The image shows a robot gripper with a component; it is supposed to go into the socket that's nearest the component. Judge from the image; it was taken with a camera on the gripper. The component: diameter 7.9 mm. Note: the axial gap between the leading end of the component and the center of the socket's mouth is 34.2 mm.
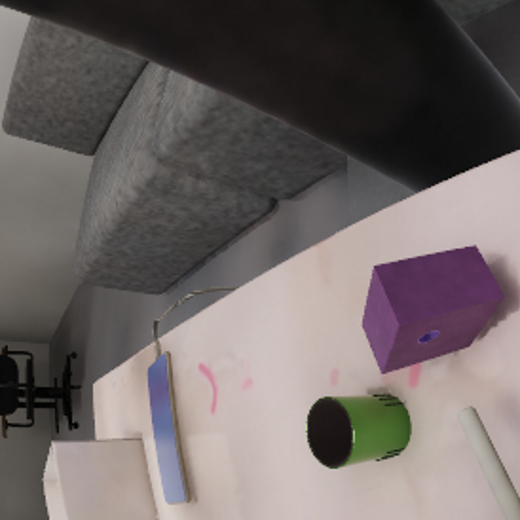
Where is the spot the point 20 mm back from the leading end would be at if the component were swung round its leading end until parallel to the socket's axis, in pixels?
(487, 457)

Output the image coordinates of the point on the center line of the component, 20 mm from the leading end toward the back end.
(487, 456)

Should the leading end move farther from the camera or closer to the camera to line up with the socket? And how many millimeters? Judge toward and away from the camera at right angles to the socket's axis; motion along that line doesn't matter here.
Hard to tell from this view: somewhere between 3.0 mm closer and 7.0 mm farther. I'd look again from closer, or from another side.

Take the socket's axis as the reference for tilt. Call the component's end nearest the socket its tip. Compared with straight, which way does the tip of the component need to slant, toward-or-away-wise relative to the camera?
Toward the camera

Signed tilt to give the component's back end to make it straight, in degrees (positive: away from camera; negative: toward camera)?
+11°

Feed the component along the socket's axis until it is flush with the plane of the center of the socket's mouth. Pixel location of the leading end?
(430, 337)

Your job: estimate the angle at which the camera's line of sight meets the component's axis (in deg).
70

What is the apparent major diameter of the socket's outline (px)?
21

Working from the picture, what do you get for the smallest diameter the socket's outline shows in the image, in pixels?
7

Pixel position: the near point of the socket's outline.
(427, 333)

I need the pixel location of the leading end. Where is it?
(465, 411)

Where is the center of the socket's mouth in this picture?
(428, 337)

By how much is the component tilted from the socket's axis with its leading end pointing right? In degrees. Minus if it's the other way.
0
